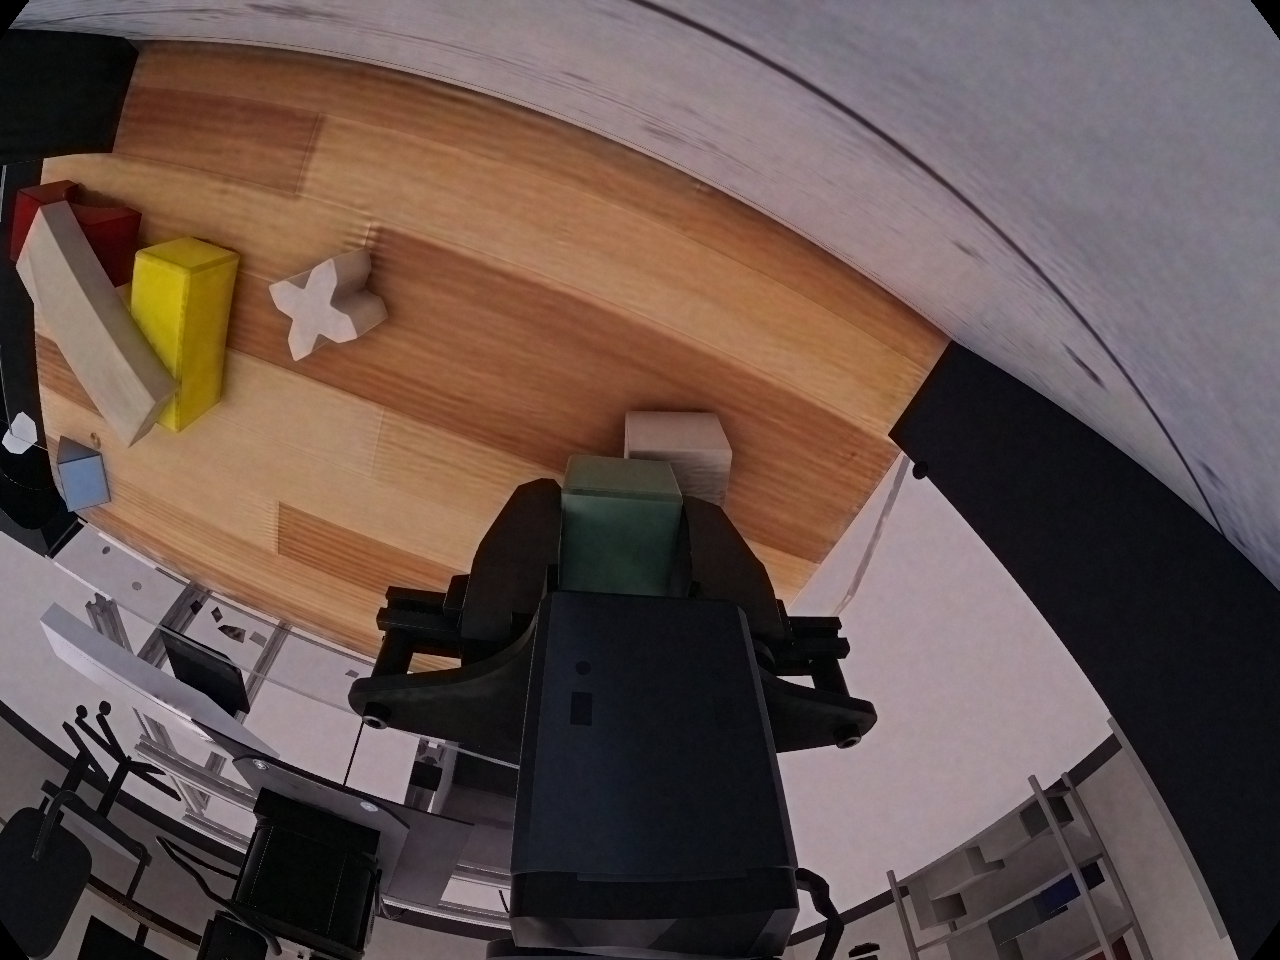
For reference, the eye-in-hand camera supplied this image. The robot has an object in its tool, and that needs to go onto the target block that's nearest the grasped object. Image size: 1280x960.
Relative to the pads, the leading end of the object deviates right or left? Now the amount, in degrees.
0 degrees
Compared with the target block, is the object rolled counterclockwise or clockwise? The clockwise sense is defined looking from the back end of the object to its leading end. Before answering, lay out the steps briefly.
Across its leading end, its midline runs from (566, 501) to (664, 508)
Matched to the target block, that would run from (566, 504) to (664, 505)
So it's rolled about 4° clockwise
=> clockwise
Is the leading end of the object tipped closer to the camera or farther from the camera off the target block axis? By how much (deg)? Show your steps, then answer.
If it were straight, the object would be seen about 33° from end-on
It's seen about 22° from end-on
Its back end leans 33 - 22 = 11° closer to the camera, so its leading end points farther from the camera
=> farther, 11 degrees
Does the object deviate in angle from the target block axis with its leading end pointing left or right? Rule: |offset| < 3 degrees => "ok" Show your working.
Leading end at (615, 505)
20 mm back along its center line: (617, 534)
If it were straight, that would be at (616, 547)
The difference has a component of 2.8 px right
At about 3.84 px/mm, that's 2.8 / 3.84 = 0.7 mm
Its back end leans asin(0.7 / 20) = 2° that way, so its leading end points left
=> ok
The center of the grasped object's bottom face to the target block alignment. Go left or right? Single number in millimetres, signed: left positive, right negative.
-18.6
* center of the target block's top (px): (677, 494)
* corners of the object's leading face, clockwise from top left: (569, 452), (670, 460), (658, 553), (563, 547)
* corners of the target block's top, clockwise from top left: (628, 449), (733, 451), (721, 534), (625, 534)
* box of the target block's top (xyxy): [625, 449, 733, 534]
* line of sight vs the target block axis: 33 degrees
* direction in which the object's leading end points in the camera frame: [-0.07, -0.33, 0.94]
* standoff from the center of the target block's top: 3.1 mm
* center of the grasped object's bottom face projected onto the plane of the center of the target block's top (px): (615, 499)
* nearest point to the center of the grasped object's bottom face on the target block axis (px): (678, 500)
